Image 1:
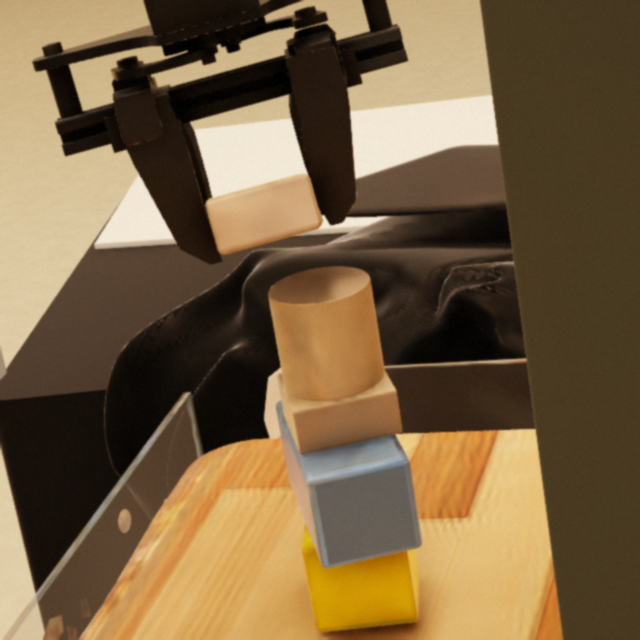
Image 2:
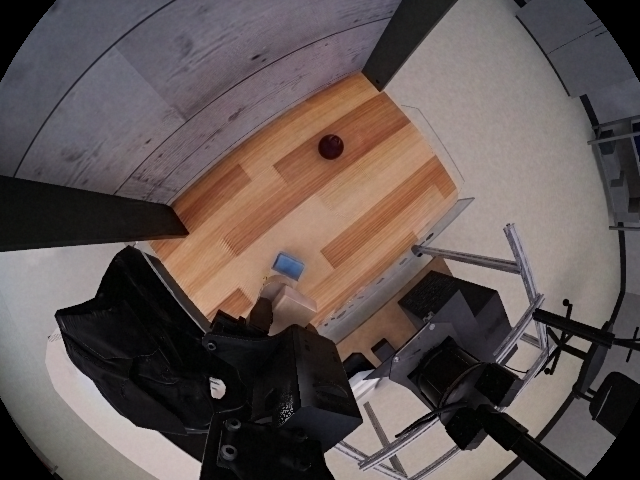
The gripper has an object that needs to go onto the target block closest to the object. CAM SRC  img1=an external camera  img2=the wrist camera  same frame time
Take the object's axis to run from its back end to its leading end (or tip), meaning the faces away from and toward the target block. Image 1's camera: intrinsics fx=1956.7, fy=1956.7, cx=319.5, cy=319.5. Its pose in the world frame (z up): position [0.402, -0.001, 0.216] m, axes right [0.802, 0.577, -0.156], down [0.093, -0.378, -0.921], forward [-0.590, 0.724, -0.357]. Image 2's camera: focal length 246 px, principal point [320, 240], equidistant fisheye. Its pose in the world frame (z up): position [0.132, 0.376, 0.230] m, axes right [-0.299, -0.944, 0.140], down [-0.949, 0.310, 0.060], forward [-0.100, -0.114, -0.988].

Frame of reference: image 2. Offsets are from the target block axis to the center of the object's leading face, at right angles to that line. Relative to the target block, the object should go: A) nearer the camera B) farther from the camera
A
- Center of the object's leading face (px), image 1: [274, 239]
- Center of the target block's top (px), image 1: [318, 284]
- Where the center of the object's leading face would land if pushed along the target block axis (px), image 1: [281, 279]
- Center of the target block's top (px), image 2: [277, 298]
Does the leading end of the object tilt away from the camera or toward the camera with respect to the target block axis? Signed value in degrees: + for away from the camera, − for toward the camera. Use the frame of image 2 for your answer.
-18
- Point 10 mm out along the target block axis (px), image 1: [313, 251]
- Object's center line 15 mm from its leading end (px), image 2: [279, 330]
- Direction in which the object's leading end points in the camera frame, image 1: [0.27, 0.96, 0.06]
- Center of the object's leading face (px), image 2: [281, 318]
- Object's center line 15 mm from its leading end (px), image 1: [260, 188]
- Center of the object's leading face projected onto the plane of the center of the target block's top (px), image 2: [281, 313]
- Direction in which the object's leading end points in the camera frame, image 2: [-0.05, -0.36, 0.93]
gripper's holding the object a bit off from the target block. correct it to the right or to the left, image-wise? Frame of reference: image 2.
to the left
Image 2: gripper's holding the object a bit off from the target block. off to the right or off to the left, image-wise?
to the right
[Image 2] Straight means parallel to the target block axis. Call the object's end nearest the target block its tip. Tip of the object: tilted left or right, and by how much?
Right by 3°
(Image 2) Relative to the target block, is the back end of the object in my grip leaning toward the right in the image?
No
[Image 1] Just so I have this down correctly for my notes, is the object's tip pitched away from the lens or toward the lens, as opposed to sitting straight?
Toward
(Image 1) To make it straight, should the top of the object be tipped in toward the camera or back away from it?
It should be tipped 18 degrees in toward the camera.
